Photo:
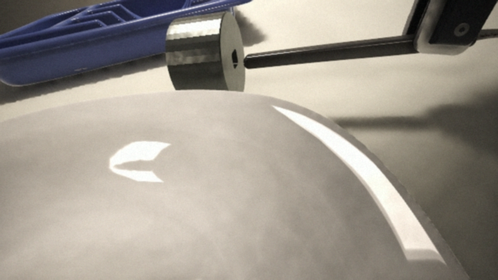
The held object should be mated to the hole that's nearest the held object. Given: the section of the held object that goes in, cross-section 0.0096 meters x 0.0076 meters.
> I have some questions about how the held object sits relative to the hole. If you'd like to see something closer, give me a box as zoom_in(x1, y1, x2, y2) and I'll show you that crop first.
zoom_in(220, 30, 320, 130)
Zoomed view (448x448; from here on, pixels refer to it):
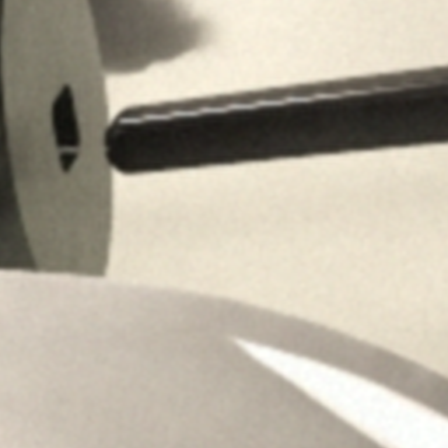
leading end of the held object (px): (108, 142)
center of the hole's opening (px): (66, 128)
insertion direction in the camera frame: [-0.97, 0.01, 0.23]
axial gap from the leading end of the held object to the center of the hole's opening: 6 mm
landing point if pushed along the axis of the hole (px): (61, 147)

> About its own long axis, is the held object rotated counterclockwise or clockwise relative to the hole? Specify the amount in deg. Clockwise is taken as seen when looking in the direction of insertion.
6° clockwise

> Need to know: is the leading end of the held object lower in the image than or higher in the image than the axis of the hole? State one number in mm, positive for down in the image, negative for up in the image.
2

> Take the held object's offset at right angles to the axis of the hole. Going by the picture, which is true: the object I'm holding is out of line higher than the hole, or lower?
lower

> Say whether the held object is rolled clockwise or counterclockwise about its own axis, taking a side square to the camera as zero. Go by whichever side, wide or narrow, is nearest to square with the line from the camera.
counterclockwise
